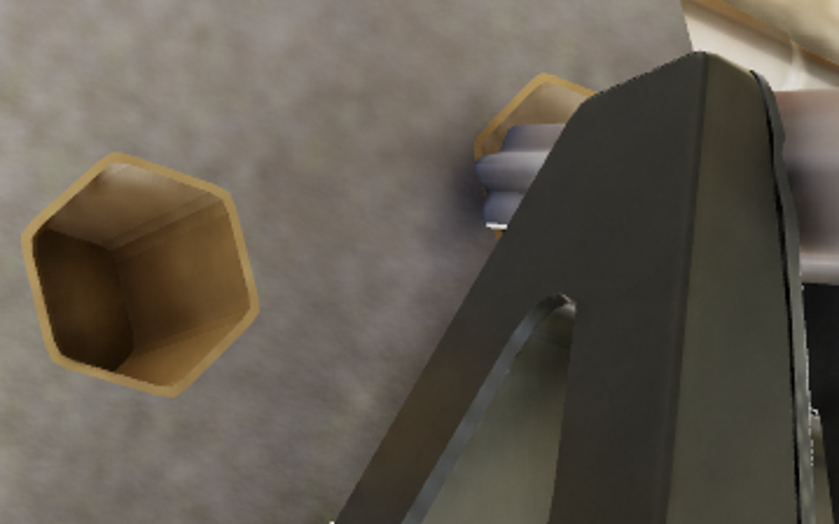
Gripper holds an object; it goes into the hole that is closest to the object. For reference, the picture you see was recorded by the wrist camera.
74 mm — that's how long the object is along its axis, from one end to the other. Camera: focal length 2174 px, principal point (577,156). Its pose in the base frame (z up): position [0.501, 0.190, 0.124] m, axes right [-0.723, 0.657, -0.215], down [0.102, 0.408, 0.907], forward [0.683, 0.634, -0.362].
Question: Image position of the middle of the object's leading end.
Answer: (520,184)
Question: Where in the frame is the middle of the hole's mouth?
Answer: (570,180)
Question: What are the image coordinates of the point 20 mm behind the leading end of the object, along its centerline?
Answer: (668,185)
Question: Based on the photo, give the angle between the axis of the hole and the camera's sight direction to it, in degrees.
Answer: 34
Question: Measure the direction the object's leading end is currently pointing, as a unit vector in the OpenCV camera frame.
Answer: [-0.48, 0.01, 0.88]
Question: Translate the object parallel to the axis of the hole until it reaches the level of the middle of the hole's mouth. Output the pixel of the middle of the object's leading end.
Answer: (513,186)
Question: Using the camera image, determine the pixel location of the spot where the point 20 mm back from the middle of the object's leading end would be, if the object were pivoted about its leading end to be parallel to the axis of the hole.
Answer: (685,122)
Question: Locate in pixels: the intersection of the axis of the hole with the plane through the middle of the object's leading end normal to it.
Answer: (577,177)
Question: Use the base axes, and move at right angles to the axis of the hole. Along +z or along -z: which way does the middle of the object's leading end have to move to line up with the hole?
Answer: -z
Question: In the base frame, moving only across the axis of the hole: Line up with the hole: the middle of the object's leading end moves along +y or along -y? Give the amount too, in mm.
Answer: 4.2 mm +y
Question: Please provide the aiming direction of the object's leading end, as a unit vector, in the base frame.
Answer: [0.95, 0.24, -0.21]
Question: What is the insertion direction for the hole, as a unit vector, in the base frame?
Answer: [0.97, 0.25, 0.00]
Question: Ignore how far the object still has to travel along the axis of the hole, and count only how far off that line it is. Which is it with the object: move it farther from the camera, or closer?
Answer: Move it farther from the camera, 4.8 mm.
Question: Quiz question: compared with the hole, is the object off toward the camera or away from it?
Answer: Toward it
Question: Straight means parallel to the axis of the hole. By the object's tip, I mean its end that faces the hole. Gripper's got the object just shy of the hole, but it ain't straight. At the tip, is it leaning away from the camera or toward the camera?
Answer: Away
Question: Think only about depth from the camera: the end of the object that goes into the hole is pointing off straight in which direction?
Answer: Away from the camera
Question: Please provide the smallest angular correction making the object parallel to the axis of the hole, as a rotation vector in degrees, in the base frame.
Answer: [3, -12, 0]
